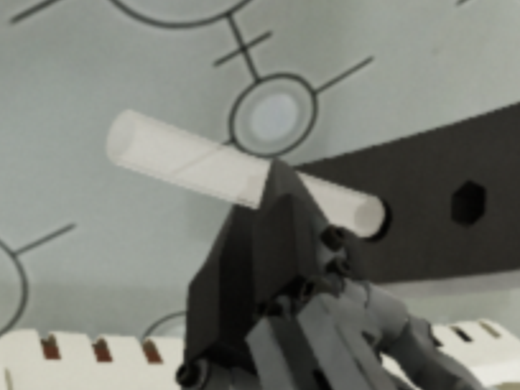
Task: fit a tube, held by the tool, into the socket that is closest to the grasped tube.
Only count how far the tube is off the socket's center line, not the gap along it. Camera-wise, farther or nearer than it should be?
Farther
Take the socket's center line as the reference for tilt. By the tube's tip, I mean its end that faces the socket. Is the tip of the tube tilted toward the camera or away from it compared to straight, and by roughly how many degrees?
Away from the camera, 9°
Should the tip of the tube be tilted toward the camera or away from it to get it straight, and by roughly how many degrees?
Toward the camera, 9°
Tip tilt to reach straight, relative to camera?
9° toward the camera.
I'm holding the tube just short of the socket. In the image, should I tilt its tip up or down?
Up
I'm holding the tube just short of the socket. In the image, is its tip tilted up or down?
Down
